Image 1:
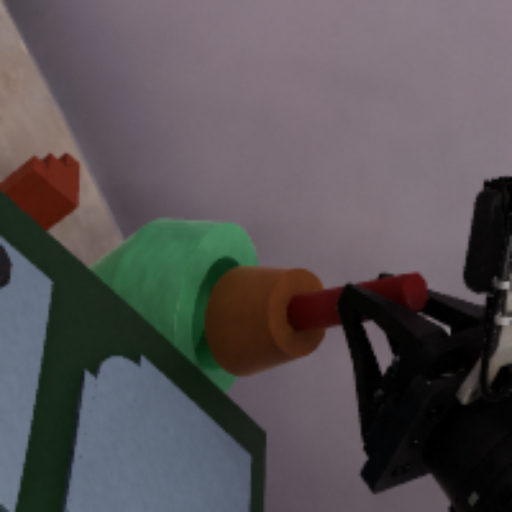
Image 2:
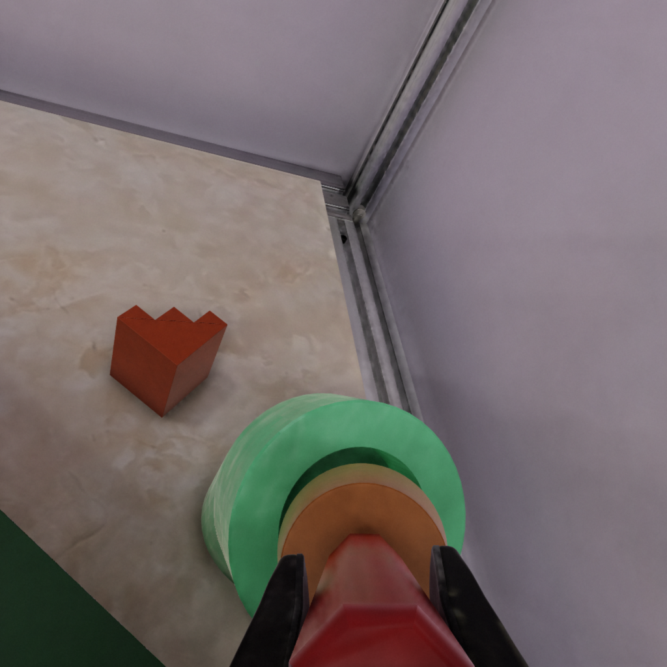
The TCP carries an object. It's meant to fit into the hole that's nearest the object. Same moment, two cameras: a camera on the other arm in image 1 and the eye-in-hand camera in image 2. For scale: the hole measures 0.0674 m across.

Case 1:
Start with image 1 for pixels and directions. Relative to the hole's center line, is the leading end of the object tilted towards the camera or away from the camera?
Away

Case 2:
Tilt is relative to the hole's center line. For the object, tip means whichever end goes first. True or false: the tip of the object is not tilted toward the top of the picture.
True

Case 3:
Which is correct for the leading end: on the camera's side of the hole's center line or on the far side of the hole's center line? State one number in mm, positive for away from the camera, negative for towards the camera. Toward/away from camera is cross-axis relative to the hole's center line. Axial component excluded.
-6
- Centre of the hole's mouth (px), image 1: (220, 313)
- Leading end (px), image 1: (245, 321)
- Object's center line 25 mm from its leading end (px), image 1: (270, 317)
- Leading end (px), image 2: (362, 550)
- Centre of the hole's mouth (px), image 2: (356, 527)
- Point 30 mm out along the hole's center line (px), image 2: (387, 552)
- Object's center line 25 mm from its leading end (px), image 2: (363, 559)
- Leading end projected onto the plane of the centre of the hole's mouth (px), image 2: (341, 532)
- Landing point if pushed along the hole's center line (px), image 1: (214, 317)

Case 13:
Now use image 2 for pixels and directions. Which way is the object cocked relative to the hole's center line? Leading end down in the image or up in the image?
Down

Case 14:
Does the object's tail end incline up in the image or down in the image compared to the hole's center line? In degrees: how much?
Up, 14°
